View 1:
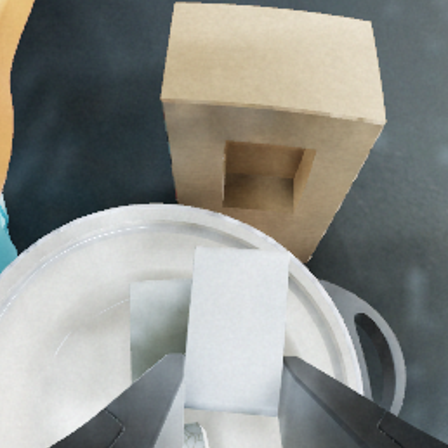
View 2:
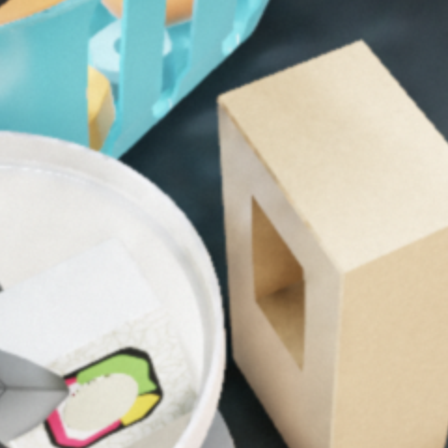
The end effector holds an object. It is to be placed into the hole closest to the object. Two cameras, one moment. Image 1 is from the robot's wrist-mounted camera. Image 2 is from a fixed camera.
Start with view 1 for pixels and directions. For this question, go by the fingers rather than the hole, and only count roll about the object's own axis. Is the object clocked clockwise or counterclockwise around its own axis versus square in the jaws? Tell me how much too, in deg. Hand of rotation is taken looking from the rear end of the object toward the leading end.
counterclockwise, 9.0°
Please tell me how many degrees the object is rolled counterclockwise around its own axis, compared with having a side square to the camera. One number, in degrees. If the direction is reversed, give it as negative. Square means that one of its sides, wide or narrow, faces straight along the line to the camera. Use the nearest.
+2.9
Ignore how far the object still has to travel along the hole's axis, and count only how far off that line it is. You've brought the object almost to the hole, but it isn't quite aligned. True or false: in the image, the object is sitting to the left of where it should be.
True
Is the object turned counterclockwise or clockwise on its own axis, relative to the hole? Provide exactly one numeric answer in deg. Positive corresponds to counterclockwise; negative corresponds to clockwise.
+5.7
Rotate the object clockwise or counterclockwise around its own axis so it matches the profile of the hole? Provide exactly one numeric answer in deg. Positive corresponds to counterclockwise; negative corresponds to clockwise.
-5.7
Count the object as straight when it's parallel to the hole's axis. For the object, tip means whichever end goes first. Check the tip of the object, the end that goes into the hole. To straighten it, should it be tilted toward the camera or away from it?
Away from it
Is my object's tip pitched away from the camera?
No.
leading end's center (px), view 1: x=245, y=265
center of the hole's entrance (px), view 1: x=264, y=181
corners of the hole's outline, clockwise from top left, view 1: x=223, y=140, x=318, y=150, x=294, y=214, x=220, y=206
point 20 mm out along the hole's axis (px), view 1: x=261, y=248
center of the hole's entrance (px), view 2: x=278, y=287
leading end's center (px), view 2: x=161, y=322
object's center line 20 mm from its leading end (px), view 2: x=73, y=368
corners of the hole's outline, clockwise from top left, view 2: x=250, y=191, x=306, y=273, x=303, y=375, x=253, y=299
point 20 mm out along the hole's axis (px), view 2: x=192, y=325
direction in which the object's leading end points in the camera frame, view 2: [0.86, -0.46, 0.22]
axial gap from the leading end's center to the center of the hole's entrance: 25 mm
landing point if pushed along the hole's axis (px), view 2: x=269, y=274
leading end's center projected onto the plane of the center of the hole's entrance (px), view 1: x=250, y=180
